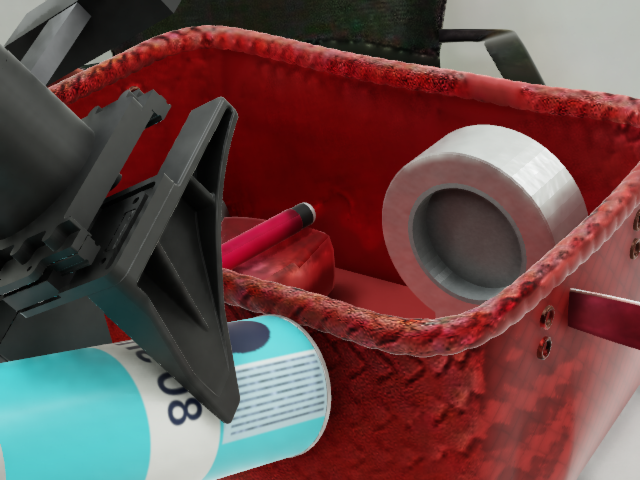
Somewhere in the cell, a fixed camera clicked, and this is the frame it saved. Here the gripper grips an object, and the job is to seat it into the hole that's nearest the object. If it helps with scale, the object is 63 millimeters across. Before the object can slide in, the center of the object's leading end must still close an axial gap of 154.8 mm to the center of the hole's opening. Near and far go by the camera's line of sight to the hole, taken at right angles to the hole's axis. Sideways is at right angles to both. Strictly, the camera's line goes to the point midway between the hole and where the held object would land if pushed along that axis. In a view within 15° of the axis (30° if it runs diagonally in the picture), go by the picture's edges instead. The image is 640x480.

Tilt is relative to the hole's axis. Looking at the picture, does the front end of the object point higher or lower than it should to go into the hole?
lower
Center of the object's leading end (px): (277, 385)
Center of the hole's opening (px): (465, 245)
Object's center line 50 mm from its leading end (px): (192, 406)
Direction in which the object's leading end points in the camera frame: [0.67, -0.08, 0.74]
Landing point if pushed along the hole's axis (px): (454, 234)
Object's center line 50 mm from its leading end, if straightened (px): (204, 448)
